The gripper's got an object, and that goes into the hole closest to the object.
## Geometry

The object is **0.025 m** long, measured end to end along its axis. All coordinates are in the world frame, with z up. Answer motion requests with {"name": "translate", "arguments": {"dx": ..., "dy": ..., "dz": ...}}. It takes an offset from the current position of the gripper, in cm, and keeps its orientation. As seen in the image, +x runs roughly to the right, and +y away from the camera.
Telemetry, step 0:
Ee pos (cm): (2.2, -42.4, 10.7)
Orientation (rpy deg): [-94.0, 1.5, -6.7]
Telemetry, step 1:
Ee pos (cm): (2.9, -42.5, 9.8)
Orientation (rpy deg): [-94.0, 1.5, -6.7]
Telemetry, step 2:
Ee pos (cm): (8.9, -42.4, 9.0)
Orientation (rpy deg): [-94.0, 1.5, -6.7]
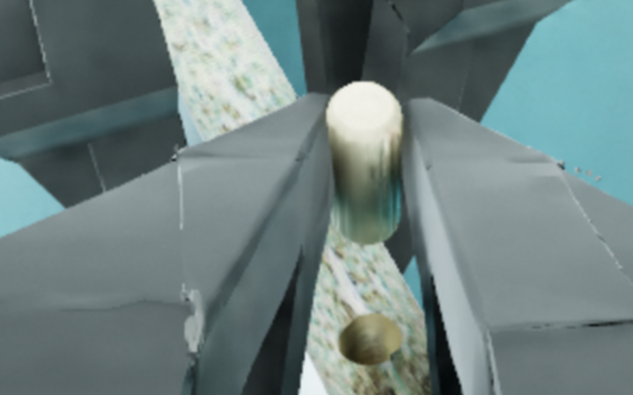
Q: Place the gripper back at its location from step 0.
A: {"name": "translate", "arguments": {"dx": -6.7, "dy": 0.0, "dz": 1.7}}

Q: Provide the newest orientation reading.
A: [-94.0, 1.5, -6.7]

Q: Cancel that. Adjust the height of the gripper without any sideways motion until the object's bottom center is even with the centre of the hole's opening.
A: {"name": "translate", "arguments": {"dx": 0.0, "dy": 0.0, "dz": -1.5}}
